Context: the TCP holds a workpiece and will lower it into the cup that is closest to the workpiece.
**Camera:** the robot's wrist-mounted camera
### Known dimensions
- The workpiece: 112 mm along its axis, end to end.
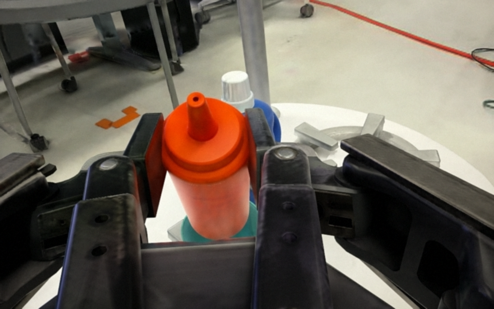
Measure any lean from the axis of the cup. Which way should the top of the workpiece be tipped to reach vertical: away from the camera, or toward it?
away
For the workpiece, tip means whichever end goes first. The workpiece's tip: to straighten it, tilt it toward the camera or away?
Toward, by 27°.
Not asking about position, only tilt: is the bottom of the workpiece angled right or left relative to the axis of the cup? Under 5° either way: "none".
none
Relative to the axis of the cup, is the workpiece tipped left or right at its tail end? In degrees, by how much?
0°
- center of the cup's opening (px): (221, 223)
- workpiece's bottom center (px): (218, 210)
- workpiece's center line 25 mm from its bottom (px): (215, 195)
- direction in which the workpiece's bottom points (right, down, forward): [-0.01, 0.44, 0.90]
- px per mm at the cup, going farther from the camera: 1.3
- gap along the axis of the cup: 11.2 mm
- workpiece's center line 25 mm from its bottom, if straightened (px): (211, 177)
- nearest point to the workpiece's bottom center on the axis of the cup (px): (219, 210)
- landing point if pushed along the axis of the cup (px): (221, 223)
